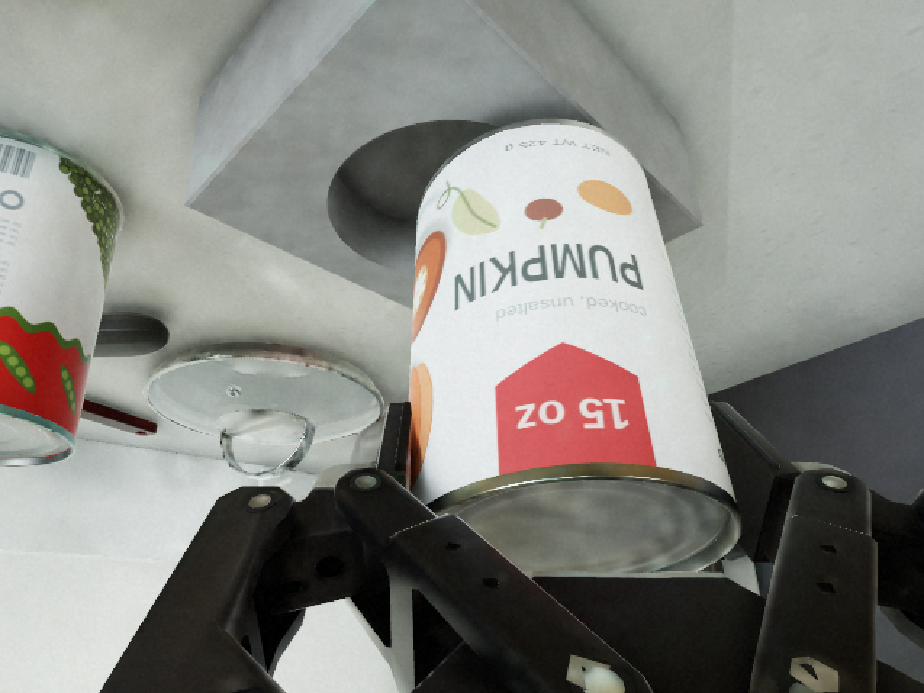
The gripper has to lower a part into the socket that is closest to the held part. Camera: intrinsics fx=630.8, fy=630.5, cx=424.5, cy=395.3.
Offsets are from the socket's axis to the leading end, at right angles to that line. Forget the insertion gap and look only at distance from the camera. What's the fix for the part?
Move it away from the camera.
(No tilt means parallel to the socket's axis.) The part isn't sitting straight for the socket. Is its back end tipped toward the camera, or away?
Toward
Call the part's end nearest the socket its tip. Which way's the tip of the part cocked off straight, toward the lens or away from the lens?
Away
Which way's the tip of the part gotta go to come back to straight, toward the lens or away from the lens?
Toward
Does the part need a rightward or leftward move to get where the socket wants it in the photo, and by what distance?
Leftward, 29 mm
